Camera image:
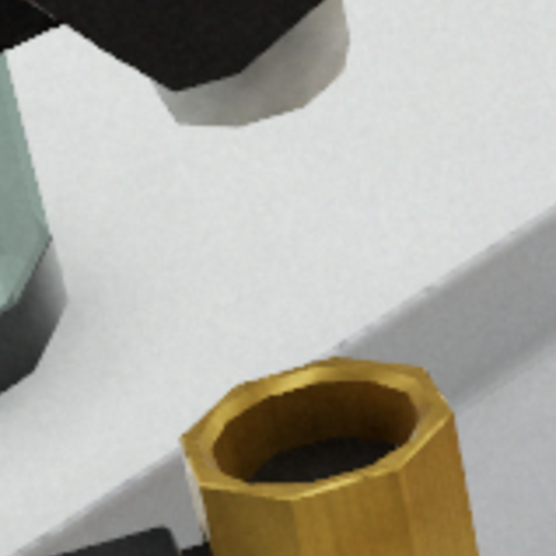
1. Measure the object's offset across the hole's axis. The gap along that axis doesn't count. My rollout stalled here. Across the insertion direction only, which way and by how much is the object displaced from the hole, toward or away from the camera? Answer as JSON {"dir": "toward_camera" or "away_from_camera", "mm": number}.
{"dir": "toward_camera", "mm": 2}
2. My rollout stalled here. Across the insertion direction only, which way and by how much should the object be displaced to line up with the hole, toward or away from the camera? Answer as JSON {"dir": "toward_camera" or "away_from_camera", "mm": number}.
{"dir": "away_from_camera", "mm": 2}
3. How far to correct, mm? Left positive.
1 mm
